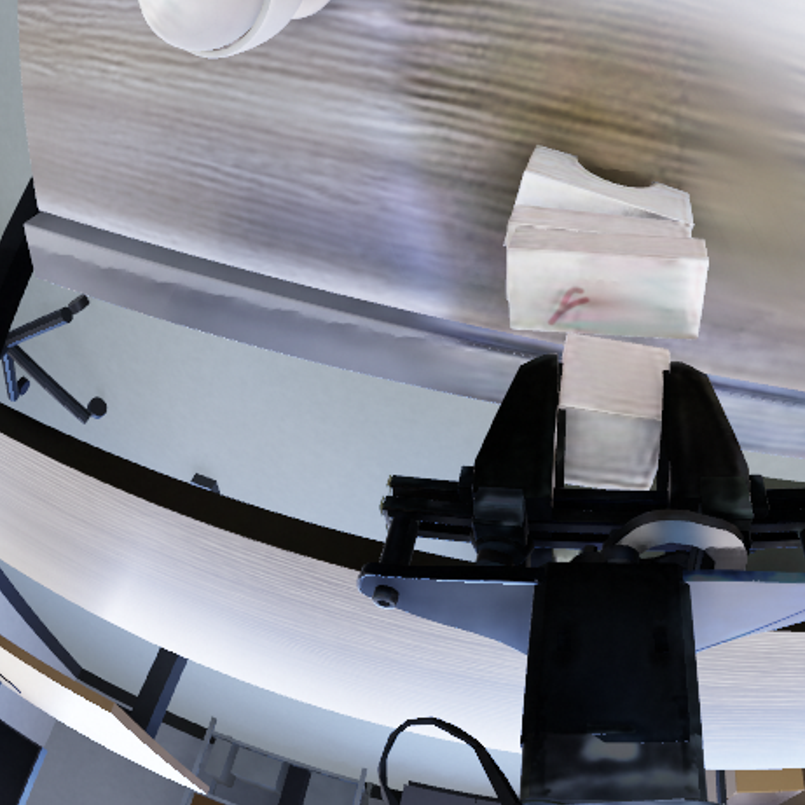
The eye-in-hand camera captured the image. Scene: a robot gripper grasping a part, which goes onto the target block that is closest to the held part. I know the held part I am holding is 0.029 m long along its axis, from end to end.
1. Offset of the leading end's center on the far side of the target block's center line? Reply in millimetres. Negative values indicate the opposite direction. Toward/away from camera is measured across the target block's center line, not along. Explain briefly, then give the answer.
Leading end at [608, 378], target block at [605, 297]
Gap along the axis ≈ 22.6 mm
Pushed straight on, it lands at [611, 332]
Its miss has a component of 35.2 px further from the camera
Scale that way ≈ 2.72 px/mm
Offset = 35.2 / 2.72 = 12.9 mm
=> 12.9

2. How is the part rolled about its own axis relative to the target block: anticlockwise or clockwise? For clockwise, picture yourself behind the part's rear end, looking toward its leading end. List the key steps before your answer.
Across its leading end, its midline runs from [558, 370] to [657, 385]
Matched to the target block, that would run from [558, 376] to [658, 380]
So it's rolled about 9° clockwise
=> Clockwise

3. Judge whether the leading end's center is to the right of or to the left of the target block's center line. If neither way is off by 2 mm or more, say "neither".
Right

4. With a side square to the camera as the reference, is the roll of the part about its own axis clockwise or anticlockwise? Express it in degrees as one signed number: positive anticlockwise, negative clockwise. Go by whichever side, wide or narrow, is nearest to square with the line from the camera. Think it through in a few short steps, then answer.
Across its leading end, its midline runs from [558, 370] to [657, 385]
Square to the camera, that would run from [558, 377] to [658, 379]
So it's rolled about 10° clockwise
=> -10

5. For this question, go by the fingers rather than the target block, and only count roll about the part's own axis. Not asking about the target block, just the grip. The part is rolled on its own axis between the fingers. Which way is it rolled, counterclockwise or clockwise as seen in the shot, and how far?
Clockwise, 9°

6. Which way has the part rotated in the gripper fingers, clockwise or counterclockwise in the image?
Clockwise
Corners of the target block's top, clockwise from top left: [506, 248], [709, 260], [698, 341], [509, 330]
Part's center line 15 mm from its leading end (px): [607, 414]
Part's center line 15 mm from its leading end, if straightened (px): [606, 413]
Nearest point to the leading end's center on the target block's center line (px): [601, 340]
